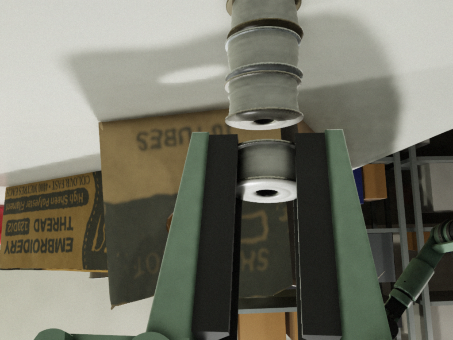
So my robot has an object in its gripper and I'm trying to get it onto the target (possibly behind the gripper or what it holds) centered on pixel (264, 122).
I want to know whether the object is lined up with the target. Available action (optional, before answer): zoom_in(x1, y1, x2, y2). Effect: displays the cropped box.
zoom_in(190, 60, 340, 210)
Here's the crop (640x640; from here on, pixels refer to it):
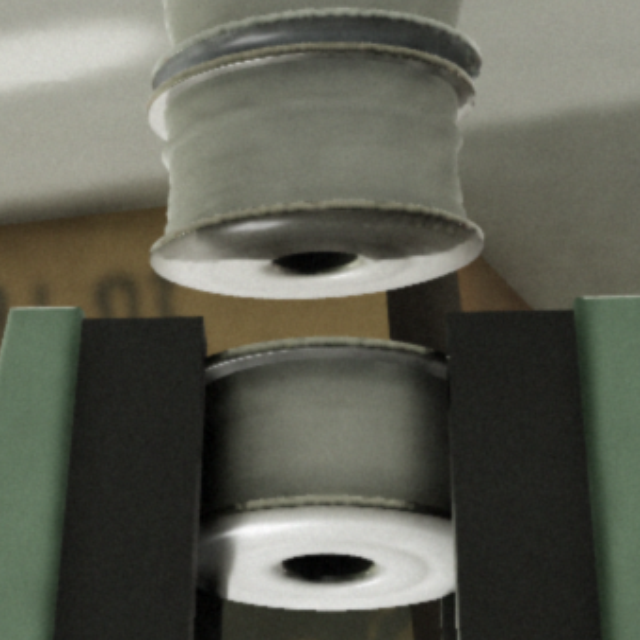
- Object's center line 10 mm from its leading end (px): [328, 543]
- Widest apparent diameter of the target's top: 333 px
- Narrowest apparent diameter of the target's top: 85 px
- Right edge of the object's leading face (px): [499, 394]
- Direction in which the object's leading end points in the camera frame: [0.03, -0.94, 0.34]
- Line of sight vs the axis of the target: 75.5°
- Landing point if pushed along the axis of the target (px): [322, 264]

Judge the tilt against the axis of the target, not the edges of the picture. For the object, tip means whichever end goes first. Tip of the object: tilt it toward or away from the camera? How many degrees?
Toward, 11.8°

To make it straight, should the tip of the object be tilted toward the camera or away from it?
The tip should be tilted 11.8° toward the camera.

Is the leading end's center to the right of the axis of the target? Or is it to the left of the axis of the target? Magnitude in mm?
0 mm

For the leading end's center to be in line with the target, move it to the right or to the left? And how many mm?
0 mm

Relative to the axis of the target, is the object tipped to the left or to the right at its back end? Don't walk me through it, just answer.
Left

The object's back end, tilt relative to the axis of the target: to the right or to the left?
Left
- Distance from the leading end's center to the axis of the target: 1 mm
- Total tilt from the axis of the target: 12.0°
